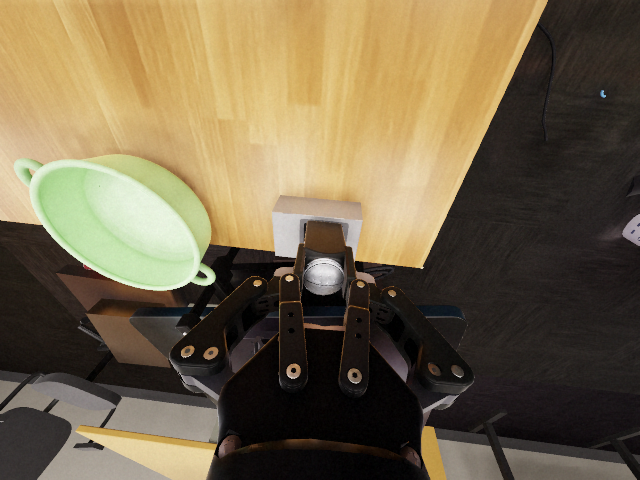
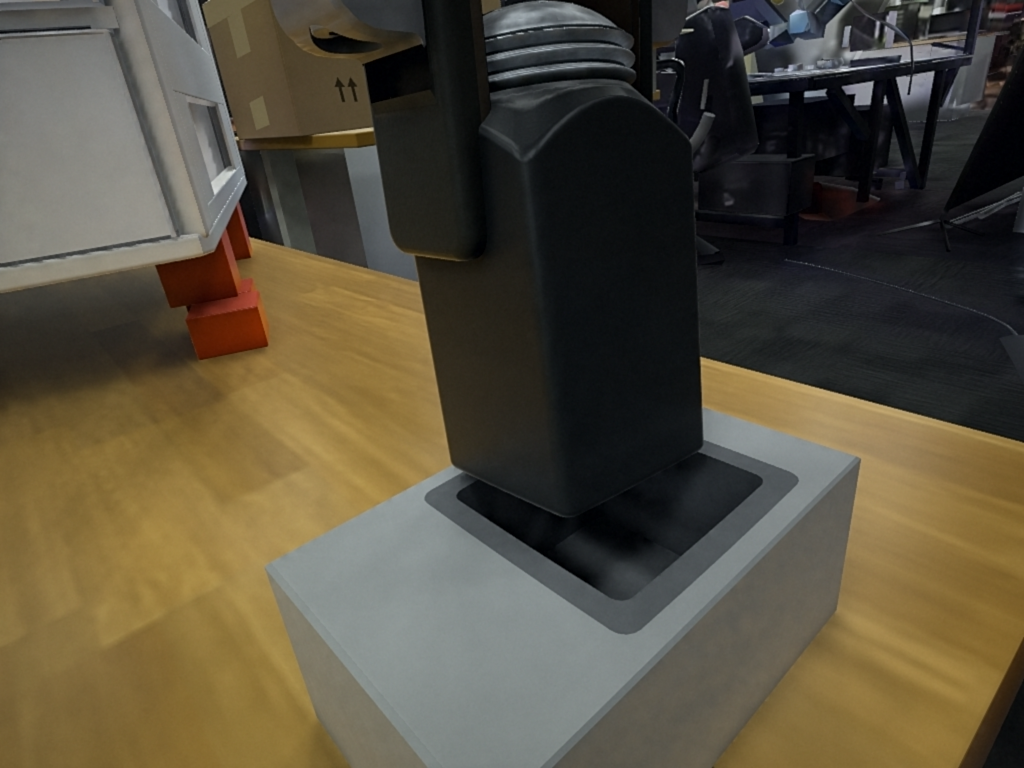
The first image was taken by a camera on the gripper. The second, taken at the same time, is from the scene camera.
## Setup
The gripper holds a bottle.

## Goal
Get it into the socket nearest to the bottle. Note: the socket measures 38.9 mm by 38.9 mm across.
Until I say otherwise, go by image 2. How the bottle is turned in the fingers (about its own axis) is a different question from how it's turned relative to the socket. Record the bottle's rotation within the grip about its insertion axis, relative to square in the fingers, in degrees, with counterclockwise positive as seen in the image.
-2°
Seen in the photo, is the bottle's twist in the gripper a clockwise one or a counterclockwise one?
It's a clockwise twist.
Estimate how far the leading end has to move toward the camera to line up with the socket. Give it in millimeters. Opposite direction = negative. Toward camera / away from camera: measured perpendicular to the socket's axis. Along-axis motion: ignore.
4.5
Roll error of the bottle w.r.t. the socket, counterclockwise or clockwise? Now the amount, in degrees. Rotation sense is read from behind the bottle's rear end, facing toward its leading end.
Clockwise, 3 degrees
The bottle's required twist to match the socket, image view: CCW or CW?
CCW
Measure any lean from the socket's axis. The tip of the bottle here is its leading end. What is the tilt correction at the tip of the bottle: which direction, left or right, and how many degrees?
Left, 2°
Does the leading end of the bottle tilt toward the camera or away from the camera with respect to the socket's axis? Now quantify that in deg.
Toward, 9 degrees
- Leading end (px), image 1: [322, 236]
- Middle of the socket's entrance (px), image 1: [322, 240]
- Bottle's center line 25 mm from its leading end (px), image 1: [322, 250]
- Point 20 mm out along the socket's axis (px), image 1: [321, 253]
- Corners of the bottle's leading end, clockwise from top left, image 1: [307, 219], [342, 223], [336, 252], [304, 249]
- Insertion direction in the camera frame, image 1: [0.09, -0.60, 0.80]
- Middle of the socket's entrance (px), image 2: [605, 487]
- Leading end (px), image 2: [573, 457]
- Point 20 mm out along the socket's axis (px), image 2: [601, 383]
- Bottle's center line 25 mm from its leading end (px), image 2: [558, 320]
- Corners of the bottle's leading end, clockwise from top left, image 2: [446, 466], [577, 413], [710, 448], [568, 524]
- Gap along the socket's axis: 3.5 mm
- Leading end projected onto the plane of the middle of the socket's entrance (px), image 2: [575, 473]
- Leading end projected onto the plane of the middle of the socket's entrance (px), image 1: [322, 234]
